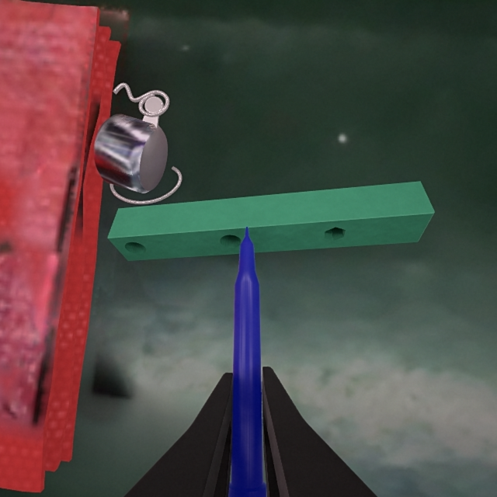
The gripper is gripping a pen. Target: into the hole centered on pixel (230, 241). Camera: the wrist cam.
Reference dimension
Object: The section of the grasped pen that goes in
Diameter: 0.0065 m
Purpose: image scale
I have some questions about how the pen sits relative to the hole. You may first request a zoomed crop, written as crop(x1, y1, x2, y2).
crop(160, 170, 320, 330)
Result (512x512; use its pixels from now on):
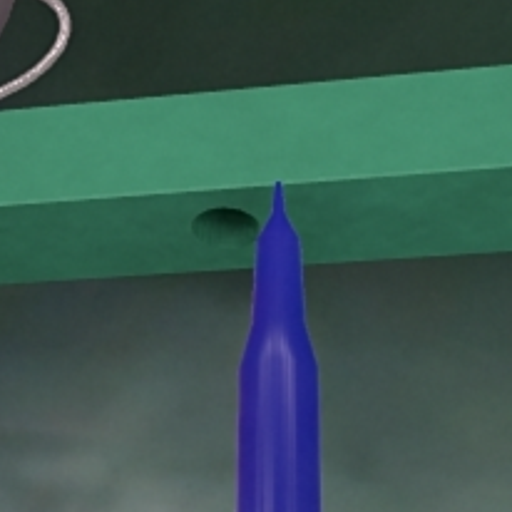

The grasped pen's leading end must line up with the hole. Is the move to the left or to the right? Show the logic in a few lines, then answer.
Leading end at [278, 182], hole at [226, 228]
Gap along the axis ≈ 3.6 mm
Pushed straight in, it lands at [278, 162]
Its miss has a component of 49.3 px to the right
Scale that way ≈ 6.72 px/mm
Offset = 49.3 / 6.72 = 7.3 mm
So: left

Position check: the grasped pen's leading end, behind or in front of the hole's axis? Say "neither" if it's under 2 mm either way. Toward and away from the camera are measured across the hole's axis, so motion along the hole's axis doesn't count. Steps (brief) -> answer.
Leading end at [278, 182], hole at [226, 228]
Gap along the axis ≈ 3.6 mm
Pushed straight in, it lands at [278, 162]
Its miss has a component of 68.3 px toward the viewer
Scale that way ≈ 4.16 px/mm
Offset = 68.3 / 4.16 = 16.4 mm
So: in front

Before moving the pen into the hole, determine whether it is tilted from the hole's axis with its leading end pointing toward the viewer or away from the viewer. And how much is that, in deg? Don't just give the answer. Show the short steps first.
If it were straight, the pen would be seen about 51° from end-on
It's seen about 63° from end-on
Its rear end leans 63 - 51 = 12° away from the viewer, so its leading end points toward the viewer
So: 12 degrees toward
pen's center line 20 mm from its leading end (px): [278, 318]
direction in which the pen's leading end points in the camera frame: [0.00, -0.92, 0.39]
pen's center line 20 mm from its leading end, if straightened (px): [274, 304]
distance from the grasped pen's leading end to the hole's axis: 18.0 mm
